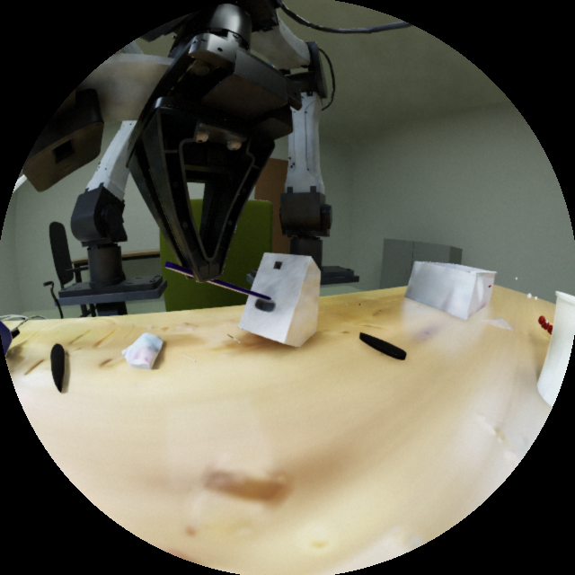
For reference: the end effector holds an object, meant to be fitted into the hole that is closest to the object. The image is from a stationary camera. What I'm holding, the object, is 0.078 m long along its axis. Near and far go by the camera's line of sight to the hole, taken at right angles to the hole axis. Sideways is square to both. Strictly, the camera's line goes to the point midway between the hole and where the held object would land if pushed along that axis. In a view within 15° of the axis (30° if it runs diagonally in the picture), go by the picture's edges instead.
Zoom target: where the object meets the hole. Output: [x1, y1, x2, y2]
[210, 260, 310, 360]
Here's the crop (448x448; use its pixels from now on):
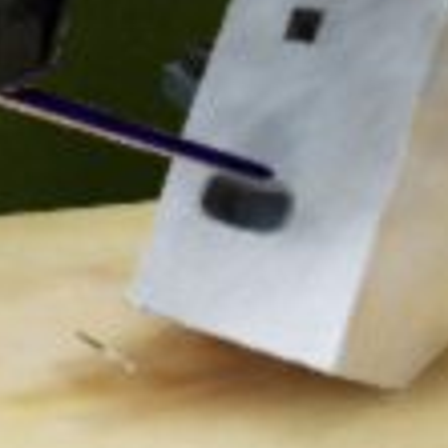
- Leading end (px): [258, 173]
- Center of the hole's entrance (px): [243, 201]
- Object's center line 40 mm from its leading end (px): [62, 109]
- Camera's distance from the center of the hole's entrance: 14.6 cm
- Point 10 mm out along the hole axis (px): [210, 183]
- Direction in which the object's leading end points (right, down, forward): [0.57, 0.25, 0.78]

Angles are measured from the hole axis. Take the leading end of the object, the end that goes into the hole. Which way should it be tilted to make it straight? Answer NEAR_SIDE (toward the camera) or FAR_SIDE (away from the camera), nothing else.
FAR_SIDE

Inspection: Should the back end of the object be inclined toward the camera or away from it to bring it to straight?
The back end should be inclined 7° toward the camera.

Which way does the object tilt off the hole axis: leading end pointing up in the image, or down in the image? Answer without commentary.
Up

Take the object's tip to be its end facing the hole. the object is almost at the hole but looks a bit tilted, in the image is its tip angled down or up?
its tip is angled up.
